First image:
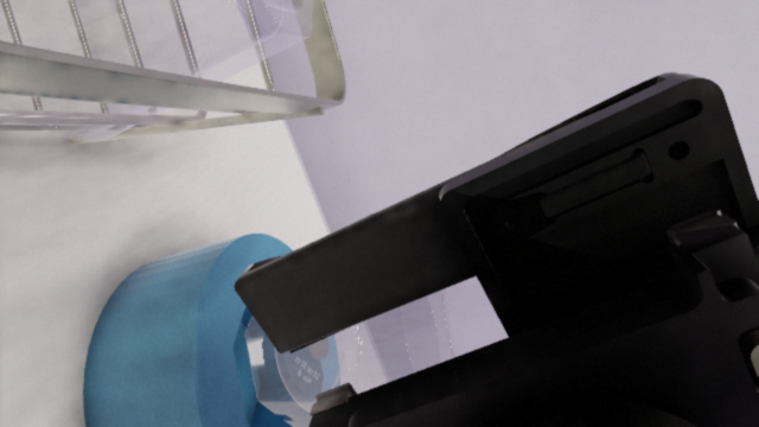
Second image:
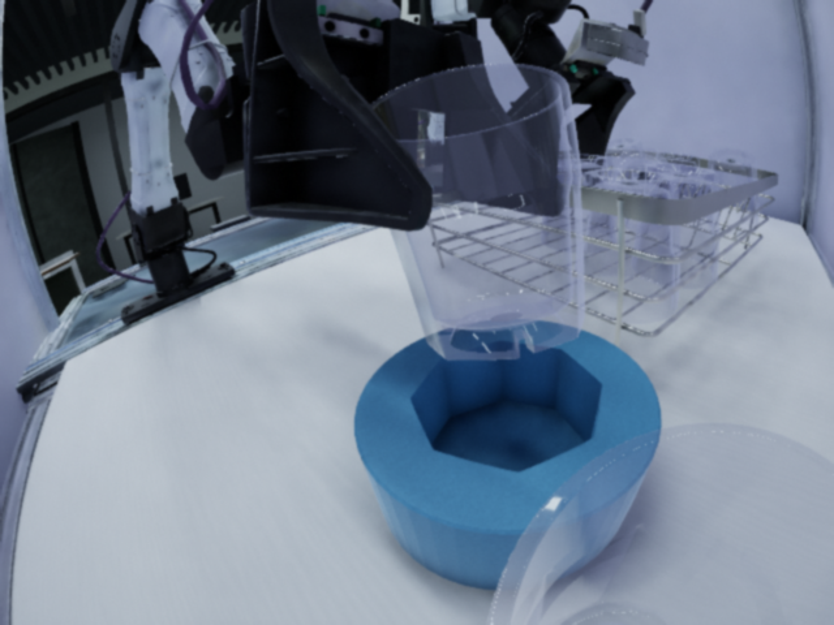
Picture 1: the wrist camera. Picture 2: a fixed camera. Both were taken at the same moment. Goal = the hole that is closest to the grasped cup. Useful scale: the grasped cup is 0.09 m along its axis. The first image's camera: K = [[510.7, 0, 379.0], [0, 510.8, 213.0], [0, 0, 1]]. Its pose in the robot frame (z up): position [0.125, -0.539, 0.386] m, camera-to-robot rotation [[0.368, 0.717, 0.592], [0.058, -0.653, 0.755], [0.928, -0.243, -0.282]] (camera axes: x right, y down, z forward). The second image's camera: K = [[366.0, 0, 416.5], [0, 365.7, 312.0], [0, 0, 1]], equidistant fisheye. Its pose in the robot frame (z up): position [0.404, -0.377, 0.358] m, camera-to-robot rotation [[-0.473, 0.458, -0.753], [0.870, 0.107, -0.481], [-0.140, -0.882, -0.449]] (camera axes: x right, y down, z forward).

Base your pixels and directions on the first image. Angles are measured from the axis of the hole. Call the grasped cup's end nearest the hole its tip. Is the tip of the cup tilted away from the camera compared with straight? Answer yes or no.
yes
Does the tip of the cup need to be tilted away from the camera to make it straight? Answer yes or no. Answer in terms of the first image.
no
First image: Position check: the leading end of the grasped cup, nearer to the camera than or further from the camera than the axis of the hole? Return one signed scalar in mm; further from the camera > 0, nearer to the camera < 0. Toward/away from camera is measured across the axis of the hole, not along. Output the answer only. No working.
-15
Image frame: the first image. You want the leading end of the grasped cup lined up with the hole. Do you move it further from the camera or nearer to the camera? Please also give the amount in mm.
15 mm further
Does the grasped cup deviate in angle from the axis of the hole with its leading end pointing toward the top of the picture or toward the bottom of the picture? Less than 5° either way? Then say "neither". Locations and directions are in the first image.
neither
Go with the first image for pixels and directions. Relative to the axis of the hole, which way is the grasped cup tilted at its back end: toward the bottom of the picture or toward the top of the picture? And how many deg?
1° down
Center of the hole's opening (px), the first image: [284, 363]
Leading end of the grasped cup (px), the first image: [304, 346]
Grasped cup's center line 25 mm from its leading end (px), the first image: [350, 339]
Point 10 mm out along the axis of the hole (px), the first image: [303, 359]
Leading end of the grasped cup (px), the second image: [506, 330]
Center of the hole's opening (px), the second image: [508, 393]
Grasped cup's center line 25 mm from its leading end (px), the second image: [497, 269]
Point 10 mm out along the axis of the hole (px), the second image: [508, 373]
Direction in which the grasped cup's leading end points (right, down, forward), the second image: [0.20, 0.96, 0.20]
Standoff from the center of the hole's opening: 19 mm
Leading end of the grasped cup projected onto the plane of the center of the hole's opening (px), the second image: [507, 369]
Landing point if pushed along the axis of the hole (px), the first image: [265, 354]
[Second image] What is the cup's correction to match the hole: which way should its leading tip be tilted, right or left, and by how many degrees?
Left, 7 degrees
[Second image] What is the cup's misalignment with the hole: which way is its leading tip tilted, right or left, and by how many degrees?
Right, 7 degrees
